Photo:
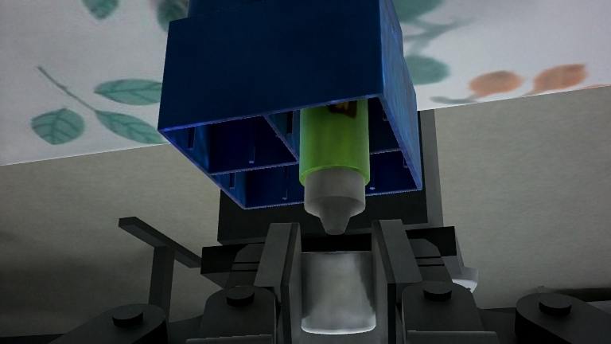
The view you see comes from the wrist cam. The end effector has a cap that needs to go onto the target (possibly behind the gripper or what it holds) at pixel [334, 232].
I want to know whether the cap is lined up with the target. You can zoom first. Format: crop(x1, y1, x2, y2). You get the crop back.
crop(240, 174, 410, 344)
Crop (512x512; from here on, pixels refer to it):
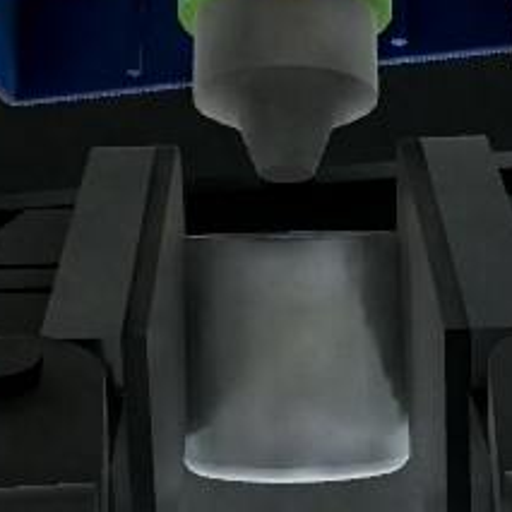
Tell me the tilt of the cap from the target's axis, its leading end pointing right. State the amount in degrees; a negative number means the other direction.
-1
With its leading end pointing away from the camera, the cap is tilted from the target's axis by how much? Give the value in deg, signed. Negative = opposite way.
-18
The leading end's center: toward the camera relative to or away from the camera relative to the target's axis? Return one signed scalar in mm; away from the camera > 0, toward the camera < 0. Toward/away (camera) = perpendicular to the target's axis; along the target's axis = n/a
0
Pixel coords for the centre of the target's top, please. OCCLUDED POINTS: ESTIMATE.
x=286, y=174
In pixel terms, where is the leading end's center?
x=289, y=234
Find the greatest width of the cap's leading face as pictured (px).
223
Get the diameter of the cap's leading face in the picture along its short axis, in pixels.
5
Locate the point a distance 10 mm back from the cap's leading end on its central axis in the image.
x=293, y=360
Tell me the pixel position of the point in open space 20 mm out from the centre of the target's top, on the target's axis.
x=288, y=421
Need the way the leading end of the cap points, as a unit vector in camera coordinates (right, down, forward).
[-0.03, -0.99, 0.10]
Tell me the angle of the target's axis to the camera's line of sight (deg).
71
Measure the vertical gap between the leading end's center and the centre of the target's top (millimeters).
5
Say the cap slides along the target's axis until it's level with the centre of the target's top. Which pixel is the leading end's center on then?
x=288, y=174
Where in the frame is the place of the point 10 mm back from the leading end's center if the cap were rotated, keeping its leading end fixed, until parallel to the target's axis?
x=290, y=357
